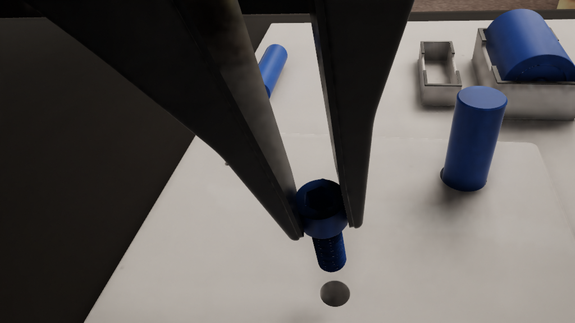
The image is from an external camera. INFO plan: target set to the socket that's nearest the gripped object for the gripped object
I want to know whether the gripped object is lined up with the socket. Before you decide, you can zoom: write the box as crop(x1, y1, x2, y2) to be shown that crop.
crop(240, 133, 430, 323)
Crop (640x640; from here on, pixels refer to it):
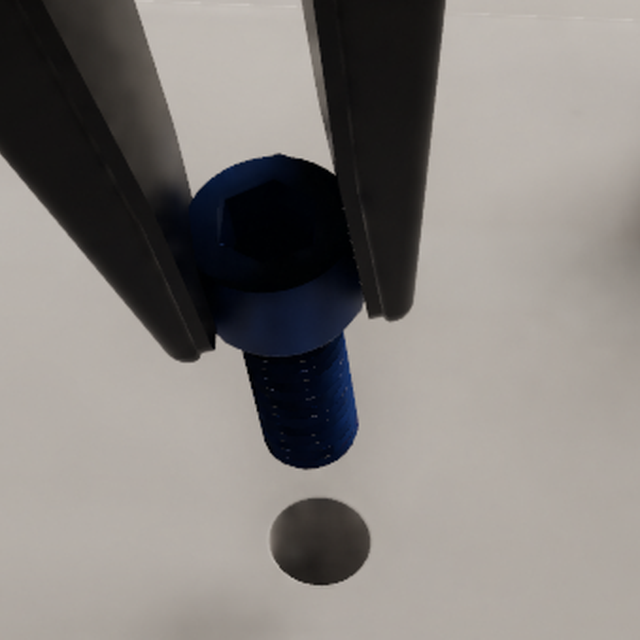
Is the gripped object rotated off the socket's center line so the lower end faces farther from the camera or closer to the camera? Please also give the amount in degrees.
7° farther
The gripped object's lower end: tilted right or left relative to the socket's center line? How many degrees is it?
5° right
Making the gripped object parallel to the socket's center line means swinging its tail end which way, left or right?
Right
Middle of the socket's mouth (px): (319, 539)
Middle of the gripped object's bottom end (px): (310, 429)
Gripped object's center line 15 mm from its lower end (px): (290, 327)
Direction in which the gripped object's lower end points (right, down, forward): [0.18, 0.69, 0.71]
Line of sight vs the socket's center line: 34°
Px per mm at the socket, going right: 11.0
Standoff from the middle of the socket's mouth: 15.9 mm
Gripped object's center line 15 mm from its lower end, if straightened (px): (306, 308)
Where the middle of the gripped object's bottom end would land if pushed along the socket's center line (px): (315, 539)
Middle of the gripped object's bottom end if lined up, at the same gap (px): (315, 429)
